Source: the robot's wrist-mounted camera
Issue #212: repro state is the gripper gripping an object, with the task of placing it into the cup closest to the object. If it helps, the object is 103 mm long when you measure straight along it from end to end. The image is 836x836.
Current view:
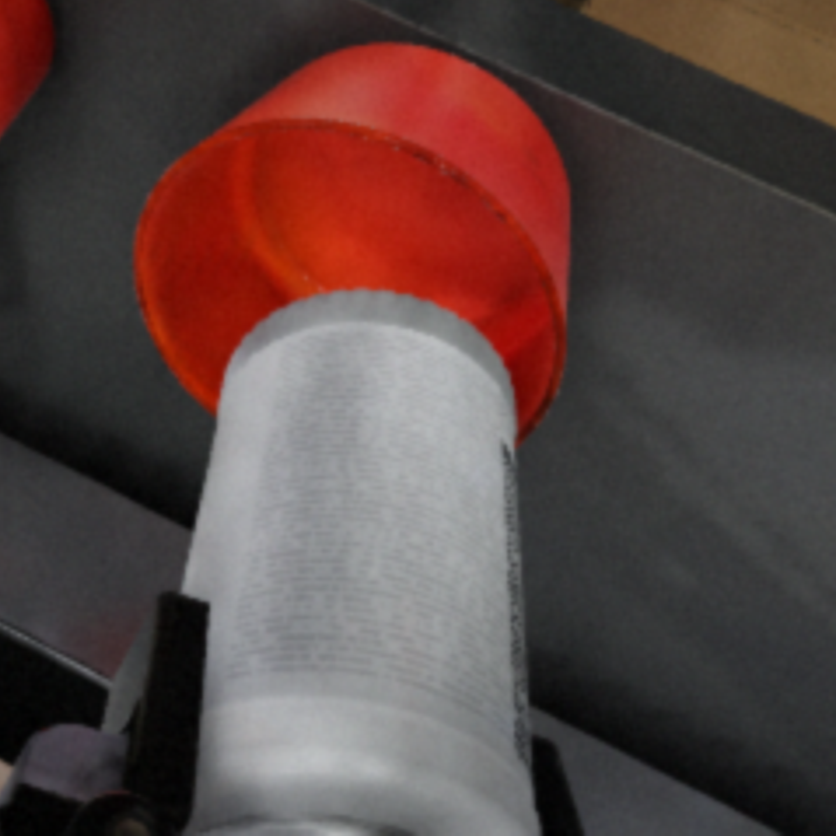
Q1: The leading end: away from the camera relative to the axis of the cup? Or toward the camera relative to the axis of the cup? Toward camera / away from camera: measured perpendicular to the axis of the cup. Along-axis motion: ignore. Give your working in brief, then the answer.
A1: Leading end at [367, 391], cup at [336, 323]
Gap along the axis ≈ 23.3 mm
Pushed straight in, it lands at [402, 316]
Its miss has a component of 35.2 px toward the camera
Scale that way ≈ 3.69 px/mm
Offset = 35.2 / 3.69 = 9.5 mm
So: Toward

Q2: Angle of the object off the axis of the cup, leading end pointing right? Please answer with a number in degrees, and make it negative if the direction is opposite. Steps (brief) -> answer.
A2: Leading end at [367, 391]
50 mm back along its center line: [349, 615]
If it were straight, that would be at [271, 599]
The difference has a component of 76.6 px right
At about 6.57 px/mm, that's 76.6 / 6.57 = 11.7 mm
Its rear end leans asin(11.7 / 50) = 14° that way, so its leading end points left
So: -14

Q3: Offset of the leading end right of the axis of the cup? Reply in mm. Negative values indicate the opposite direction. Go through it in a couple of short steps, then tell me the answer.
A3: Leading end at [367, 391], cup at [336, 323]
Gap along the axis ≈ 23.3 mm
Pushed straight in, it lands at [402, 316]
Its miss has a component of 56.2 px right
Scale that way ≈ 4.96 px/mm
Offset = 56.2 / 4.96 = 11.3 mm
So: 11.3
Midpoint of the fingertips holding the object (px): [333, 693]
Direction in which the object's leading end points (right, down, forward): [0.12, -0.64, 0.76]
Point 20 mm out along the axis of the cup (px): [303, 385]
